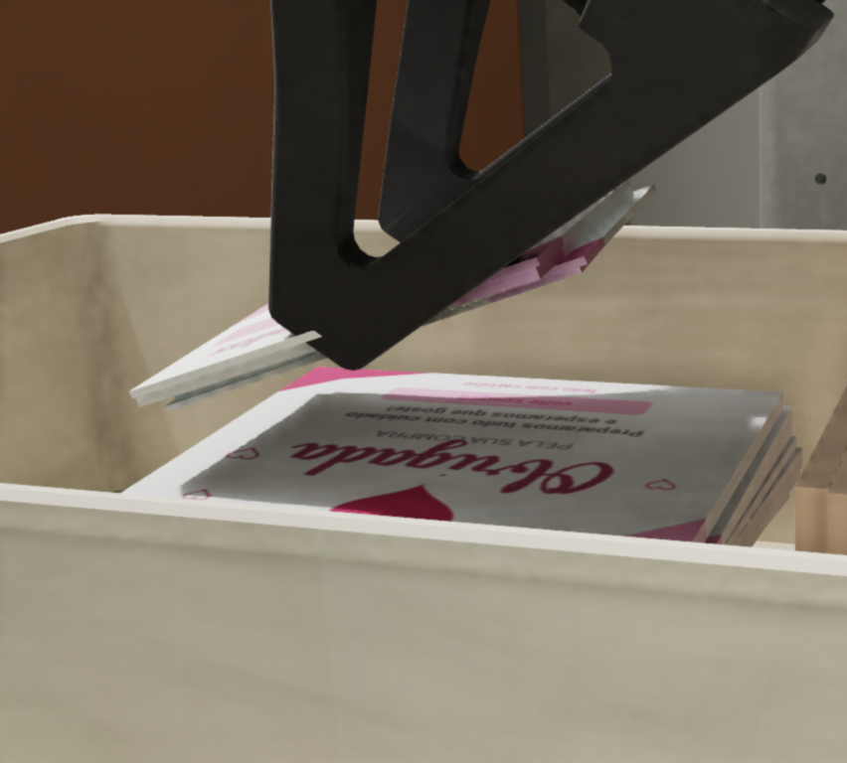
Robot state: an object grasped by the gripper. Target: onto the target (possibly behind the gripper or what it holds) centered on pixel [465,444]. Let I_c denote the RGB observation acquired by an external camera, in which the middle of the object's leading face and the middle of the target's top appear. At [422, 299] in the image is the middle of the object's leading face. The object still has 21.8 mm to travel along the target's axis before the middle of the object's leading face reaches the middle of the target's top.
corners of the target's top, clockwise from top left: [93, 509], [316, 363], [785, 389], [681, 562]
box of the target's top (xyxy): [93, 363, 785, 562]
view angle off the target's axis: 71°
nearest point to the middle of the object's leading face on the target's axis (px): [456, 302]
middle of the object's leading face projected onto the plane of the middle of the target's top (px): [431, 440]

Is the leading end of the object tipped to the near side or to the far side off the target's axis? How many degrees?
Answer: 6° to the near side

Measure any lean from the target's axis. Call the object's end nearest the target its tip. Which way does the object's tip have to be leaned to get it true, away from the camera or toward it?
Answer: Away

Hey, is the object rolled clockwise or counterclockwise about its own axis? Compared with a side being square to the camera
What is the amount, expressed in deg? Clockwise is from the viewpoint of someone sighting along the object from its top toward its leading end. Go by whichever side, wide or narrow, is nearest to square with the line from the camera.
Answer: 26° clockwise

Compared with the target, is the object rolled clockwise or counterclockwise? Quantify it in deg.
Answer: 0°

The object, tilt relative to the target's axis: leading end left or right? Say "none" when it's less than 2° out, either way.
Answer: right

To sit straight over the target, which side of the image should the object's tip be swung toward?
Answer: Left

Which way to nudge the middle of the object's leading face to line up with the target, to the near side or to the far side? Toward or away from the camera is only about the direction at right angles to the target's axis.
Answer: near side

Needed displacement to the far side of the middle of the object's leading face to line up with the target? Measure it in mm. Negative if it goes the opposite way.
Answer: -3.0

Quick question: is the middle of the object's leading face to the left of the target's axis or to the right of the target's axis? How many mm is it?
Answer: 5.0 mm left
